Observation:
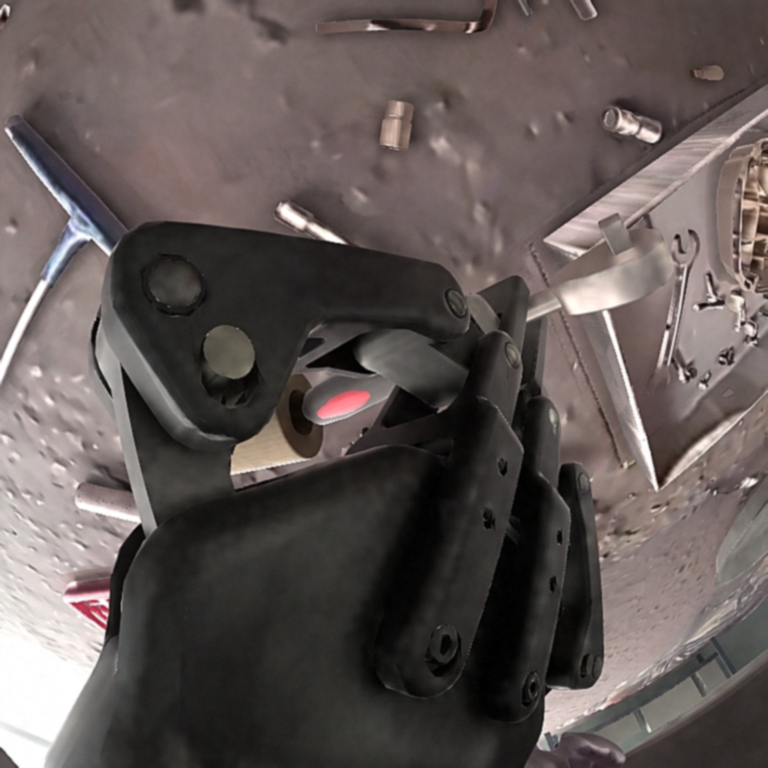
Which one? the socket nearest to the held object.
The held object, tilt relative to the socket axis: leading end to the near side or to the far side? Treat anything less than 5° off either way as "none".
far side
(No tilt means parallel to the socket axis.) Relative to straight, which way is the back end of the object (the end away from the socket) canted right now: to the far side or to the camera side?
Camera side
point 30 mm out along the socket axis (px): [359, 396]
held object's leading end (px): [310, 410]
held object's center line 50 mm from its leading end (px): [385, 375]
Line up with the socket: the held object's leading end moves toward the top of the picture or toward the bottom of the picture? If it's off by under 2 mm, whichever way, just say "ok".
ok
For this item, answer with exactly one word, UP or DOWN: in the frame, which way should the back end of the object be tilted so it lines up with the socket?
DOWN
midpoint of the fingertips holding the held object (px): [507, 307]
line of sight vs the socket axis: 62°
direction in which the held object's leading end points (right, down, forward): [-0.68, 0.30, 0.66]
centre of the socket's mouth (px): [301, 412]
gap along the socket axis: 5.0 mm
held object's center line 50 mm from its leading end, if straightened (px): [414, 382]
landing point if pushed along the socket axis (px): [301, 412]
